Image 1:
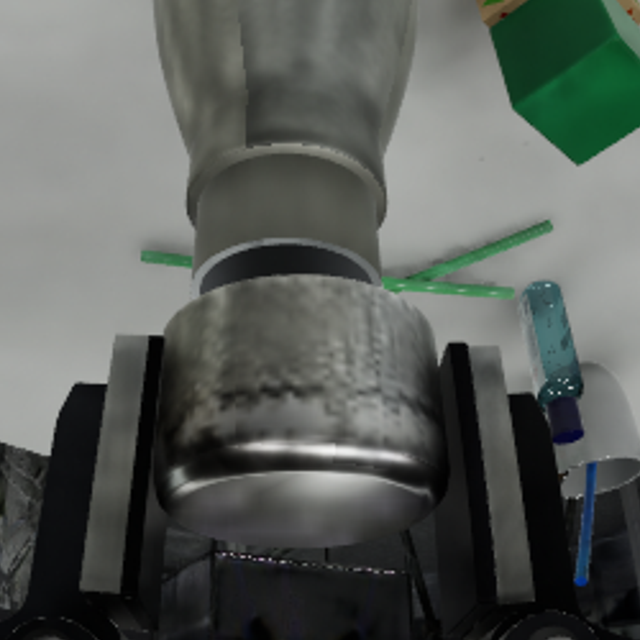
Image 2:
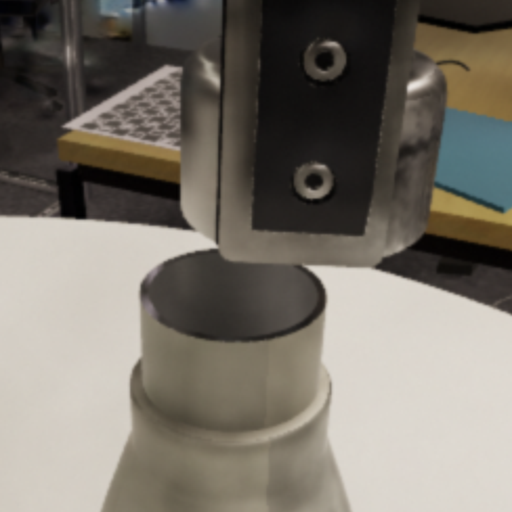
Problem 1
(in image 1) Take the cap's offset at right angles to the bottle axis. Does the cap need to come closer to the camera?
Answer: No.
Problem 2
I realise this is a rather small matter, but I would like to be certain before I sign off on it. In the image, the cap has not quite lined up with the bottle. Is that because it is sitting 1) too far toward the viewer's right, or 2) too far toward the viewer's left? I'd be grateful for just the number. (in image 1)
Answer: 1
